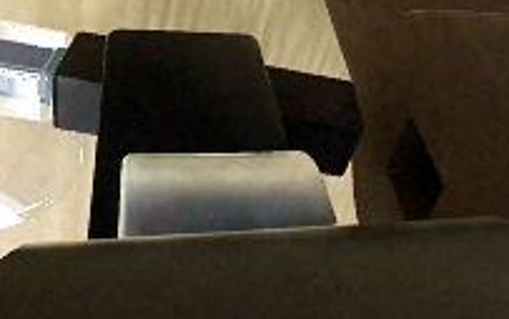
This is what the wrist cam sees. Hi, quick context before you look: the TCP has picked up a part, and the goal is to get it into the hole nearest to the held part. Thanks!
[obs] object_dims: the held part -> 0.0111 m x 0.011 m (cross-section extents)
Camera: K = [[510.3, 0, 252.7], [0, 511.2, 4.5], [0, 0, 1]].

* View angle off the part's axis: 73°
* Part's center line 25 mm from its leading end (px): (191, 101)
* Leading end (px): (350, 129)

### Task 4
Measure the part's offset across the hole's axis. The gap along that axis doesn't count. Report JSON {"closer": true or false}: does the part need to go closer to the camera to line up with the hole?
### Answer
{"closer": true}

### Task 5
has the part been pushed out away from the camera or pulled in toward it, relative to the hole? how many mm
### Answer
pushed out away from the camera, 9.0 mm
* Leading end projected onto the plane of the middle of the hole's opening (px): (381, 129)
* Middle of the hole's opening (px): (412, 176)

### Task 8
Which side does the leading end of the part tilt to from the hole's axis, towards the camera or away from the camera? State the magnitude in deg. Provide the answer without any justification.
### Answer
4° towards
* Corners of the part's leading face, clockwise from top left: (356, 79), (366, 130), (344, 180), (337, 127)
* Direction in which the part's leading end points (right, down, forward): [0.98, 0.19, 0.07]

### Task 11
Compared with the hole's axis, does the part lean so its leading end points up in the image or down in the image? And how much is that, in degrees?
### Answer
9° down

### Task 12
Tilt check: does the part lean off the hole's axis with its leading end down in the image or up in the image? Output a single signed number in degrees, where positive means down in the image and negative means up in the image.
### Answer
9
